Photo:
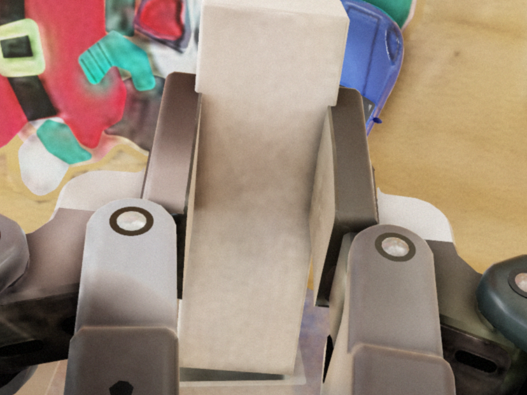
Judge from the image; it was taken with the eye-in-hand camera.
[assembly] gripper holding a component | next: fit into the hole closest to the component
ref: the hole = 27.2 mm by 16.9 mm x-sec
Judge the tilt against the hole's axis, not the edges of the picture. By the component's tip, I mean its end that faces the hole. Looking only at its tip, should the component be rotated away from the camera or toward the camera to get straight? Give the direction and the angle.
Toward the camera, 9°
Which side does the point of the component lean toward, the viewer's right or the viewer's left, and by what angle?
The viewer's left, 5°
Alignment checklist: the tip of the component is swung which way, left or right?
left
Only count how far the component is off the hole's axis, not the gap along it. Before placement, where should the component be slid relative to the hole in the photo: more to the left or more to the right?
It should be slid more to the left.
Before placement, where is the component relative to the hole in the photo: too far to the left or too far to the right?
It's too far to the right.
